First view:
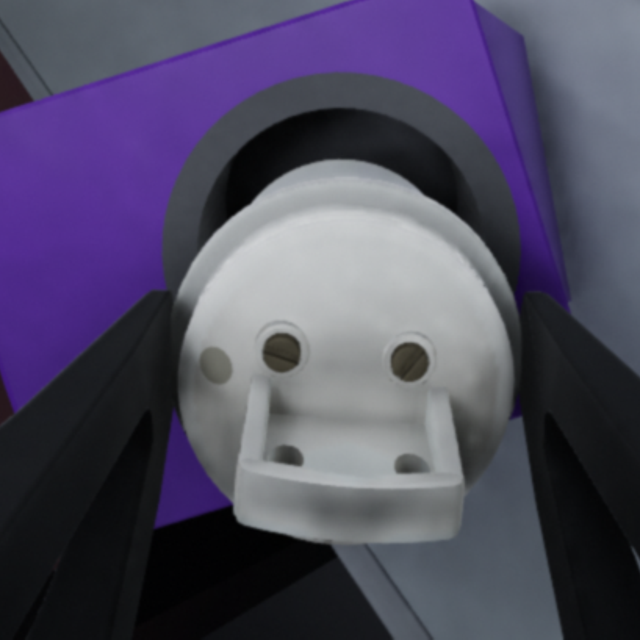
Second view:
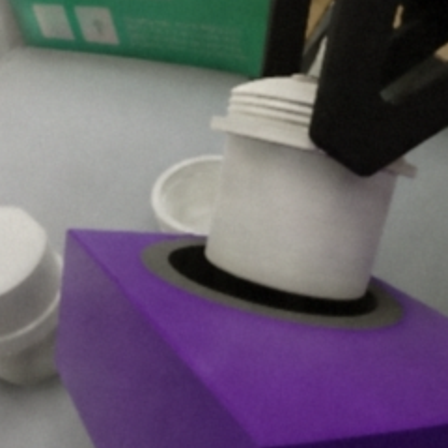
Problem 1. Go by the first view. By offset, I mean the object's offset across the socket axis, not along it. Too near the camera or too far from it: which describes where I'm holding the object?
Too far from it.
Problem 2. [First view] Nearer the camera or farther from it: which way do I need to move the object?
Nearer the camera.
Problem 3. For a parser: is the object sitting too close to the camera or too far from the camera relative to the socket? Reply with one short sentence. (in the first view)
It is too far from the camera.
